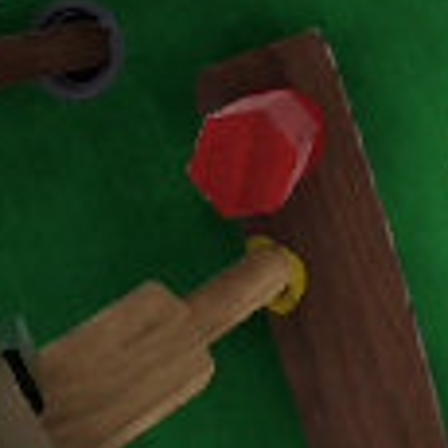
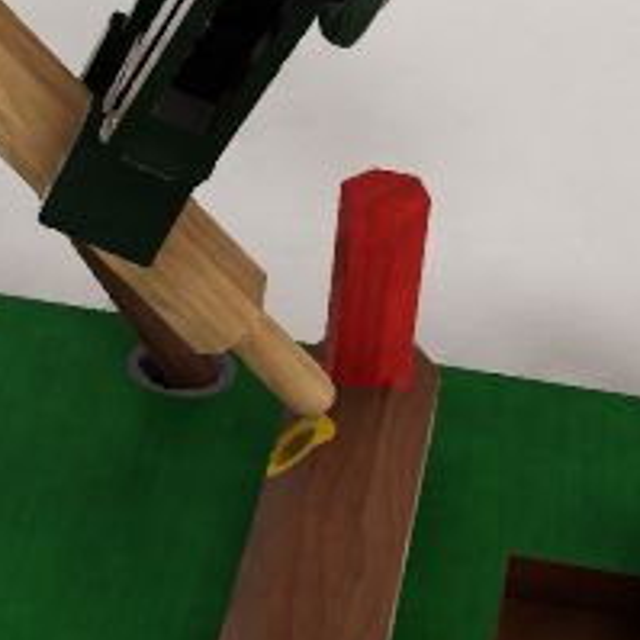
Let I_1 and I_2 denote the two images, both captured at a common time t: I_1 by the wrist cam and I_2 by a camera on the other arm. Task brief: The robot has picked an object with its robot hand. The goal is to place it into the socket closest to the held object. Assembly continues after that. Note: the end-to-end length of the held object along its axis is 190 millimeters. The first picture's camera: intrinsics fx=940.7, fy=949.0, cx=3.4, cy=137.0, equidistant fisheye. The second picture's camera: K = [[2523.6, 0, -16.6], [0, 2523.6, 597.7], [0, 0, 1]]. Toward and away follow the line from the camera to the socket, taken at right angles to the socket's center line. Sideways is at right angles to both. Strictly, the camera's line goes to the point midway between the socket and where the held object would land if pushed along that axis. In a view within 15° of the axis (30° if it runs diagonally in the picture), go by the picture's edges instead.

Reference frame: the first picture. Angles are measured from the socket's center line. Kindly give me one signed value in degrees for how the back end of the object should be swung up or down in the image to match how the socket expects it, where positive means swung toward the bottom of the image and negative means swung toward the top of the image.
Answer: -8.3°

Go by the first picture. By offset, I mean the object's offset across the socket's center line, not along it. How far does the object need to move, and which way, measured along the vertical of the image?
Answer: 1.3 mm toward the bottom

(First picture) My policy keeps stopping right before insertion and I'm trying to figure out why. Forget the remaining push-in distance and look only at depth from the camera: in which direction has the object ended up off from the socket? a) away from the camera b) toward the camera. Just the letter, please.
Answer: b

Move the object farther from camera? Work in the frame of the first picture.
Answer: Yes
